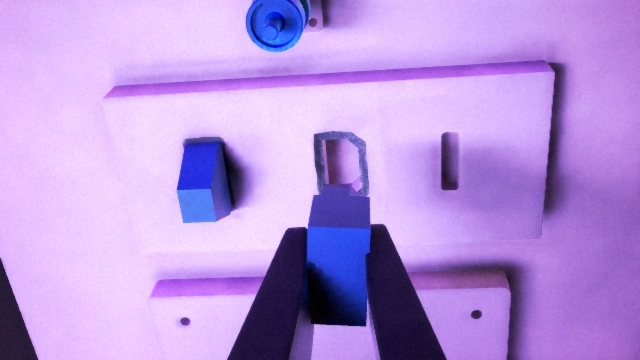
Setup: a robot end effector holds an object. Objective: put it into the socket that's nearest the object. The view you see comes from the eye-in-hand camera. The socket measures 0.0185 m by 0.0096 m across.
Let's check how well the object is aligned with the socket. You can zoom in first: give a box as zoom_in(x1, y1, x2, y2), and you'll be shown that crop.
zoom_in(180, 40, 460, 320)
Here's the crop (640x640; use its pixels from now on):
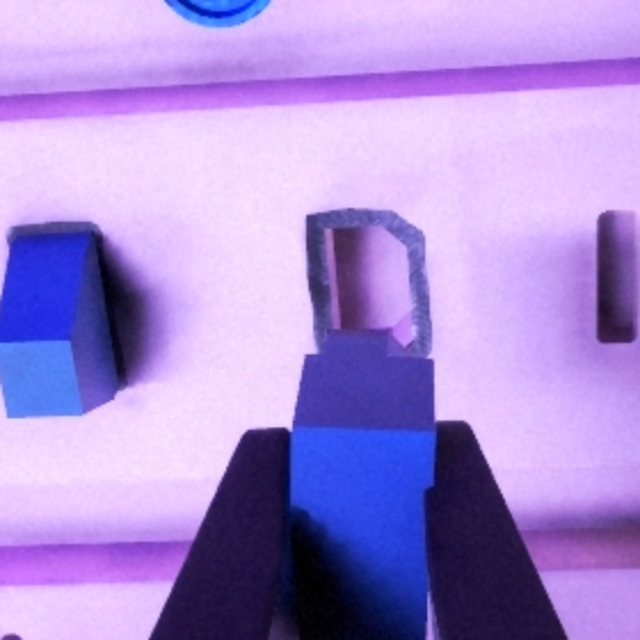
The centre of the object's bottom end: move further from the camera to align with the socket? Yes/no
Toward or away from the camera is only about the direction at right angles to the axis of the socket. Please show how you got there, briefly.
Leading end at [369, 413], socket at [370, 297]
Gap along the axis ≈ 34.3 mm
Pushed straight in, it lands at [380, 261]
Its miss has a component of 36.9 px nearer to the camera
Scale that way ≈ 7.6 px/mm
Offset = 36.9 / 7.6 = 4.9 mm
Answer: Yes
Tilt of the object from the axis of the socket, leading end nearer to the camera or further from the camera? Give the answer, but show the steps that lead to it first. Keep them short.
If it were straight, the object would be seen about 31° from end-on
It's seen about 25° from end-on
Its back end leans 31 - 25 = 6° nearer to the camera, so its leading end points further from the camera
Answer: Further
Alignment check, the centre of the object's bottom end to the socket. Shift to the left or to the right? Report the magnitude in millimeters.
0.8 mm left
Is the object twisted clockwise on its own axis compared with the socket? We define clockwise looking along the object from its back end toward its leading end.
Yes
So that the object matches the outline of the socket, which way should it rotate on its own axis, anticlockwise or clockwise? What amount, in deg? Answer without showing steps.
5 deg anticlockwise
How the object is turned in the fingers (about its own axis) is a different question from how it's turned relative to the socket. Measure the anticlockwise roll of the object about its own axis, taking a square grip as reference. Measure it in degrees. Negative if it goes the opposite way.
-5
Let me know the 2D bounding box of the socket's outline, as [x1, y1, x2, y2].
[325, 226, 412, 366]
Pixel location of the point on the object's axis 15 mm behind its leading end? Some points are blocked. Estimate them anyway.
[364, 485]
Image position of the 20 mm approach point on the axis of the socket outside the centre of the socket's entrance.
[363, 382]
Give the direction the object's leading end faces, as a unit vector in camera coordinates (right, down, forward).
[0.06, -0.36, 0.93]
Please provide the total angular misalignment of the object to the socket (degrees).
7
